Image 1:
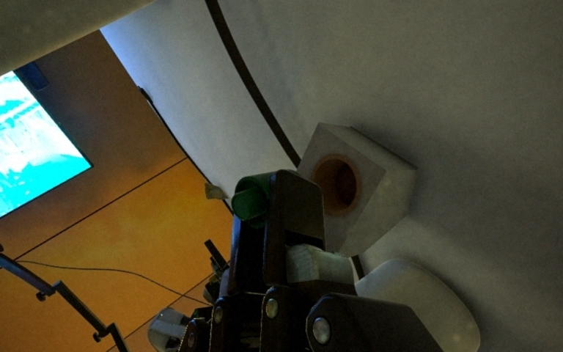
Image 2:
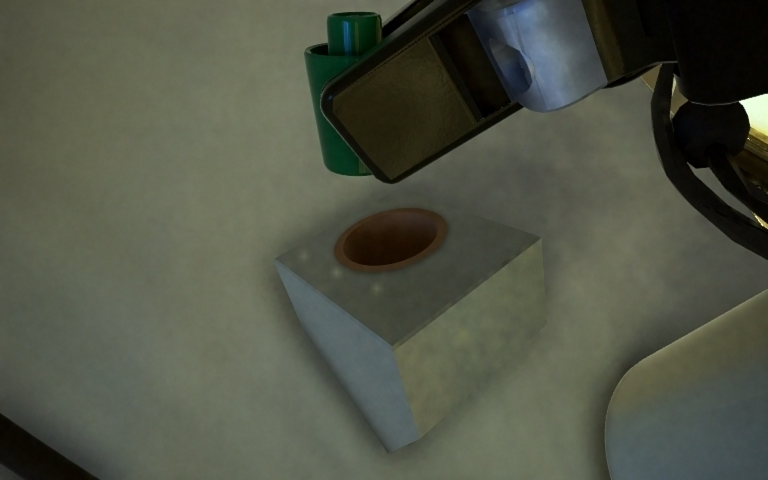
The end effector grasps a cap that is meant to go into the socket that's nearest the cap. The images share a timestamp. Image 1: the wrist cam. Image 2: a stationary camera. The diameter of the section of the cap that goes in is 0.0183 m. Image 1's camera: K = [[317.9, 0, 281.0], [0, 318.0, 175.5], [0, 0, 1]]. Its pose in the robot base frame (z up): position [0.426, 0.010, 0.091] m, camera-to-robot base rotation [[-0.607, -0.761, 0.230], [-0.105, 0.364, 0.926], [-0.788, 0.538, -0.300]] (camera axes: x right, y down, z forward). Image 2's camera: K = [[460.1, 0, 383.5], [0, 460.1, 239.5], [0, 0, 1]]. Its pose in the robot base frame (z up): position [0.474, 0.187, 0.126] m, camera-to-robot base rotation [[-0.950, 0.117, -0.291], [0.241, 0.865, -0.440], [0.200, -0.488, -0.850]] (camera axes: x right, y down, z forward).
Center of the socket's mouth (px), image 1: (333, 185)
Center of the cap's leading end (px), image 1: (291, 187)
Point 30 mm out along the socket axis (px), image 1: (284, 188)
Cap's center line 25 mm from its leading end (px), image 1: (245, 205)
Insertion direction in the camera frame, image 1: [0.73, -0.02, 0.69]
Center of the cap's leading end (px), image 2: (361, 161)
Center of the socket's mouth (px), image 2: (389, 236)
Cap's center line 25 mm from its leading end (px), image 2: (354, 30)
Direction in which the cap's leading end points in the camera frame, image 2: [0.02, 0.86, 0.51]
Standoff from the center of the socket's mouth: 22 mm
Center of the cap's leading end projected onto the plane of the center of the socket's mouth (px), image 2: (385, 247)
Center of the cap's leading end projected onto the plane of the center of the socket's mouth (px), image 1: (325, 185)

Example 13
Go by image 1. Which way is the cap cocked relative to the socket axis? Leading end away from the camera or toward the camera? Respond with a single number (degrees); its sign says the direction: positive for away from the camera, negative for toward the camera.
3

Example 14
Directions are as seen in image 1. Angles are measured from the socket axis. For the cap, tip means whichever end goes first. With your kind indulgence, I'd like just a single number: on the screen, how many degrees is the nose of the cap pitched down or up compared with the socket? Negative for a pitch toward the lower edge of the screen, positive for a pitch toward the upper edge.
+12°

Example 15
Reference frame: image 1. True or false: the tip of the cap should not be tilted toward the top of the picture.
True

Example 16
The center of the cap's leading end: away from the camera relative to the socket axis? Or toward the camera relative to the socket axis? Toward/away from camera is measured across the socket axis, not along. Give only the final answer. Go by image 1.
Away

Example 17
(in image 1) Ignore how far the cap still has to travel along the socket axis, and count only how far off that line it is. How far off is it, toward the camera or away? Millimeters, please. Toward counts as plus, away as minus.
-5 mm
